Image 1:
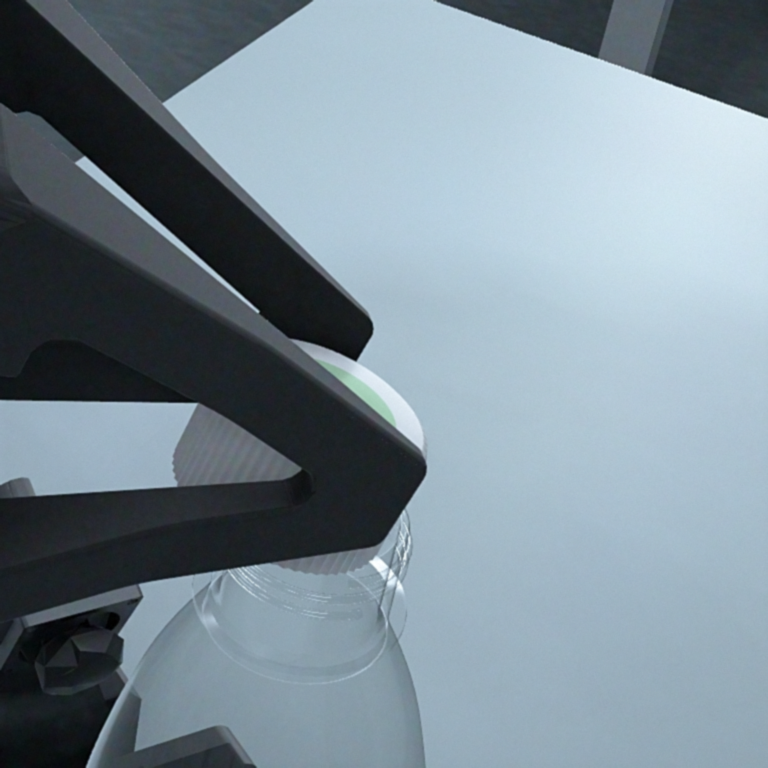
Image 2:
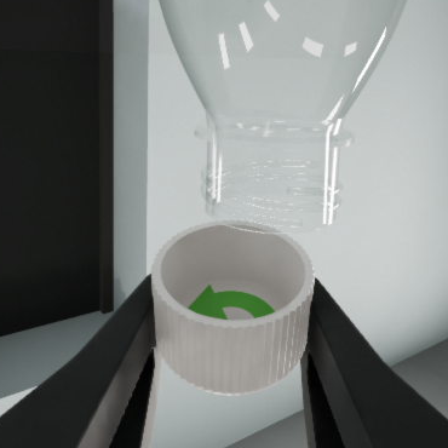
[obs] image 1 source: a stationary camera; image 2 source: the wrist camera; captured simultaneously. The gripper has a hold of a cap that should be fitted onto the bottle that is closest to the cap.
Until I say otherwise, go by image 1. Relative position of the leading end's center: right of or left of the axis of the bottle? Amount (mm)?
5.9 mm left
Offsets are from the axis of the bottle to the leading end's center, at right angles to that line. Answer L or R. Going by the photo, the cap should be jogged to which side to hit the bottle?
R
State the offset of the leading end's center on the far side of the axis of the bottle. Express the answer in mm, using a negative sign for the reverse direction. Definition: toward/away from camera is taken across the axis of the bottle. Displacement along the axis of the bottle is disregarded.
-9.6
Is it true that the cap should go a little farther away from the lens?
Yes
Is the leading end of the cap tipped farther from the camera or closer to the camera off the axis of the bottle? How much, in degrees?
5 degrees closer
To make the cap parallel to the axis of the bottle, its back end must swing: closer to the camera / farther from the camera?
closer
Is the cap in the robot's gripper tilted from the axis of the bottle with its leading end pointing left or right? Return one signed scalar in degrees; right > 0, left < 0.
-14
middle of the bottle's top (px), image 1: (318, 510)
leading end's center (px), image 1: (278, 497)
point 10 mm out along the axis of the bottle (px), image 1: (330, 456)
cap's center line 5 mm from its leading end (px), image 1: (292, 469)
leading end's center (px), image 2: (233, 265)
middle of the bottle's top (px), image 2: (270, 211)
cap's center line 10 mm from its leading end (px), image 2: (231, 306)
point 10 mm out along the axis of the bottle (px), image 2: (268, 257)
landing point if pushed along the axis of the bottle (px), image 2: (234, 224)
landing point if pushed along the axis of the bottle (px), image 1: (269, 543)
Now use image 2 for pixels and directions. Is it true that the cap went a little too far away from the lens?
No
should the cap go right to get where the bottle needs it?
yes
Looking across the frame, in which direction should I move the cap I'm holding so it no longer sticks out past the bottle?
To the right.
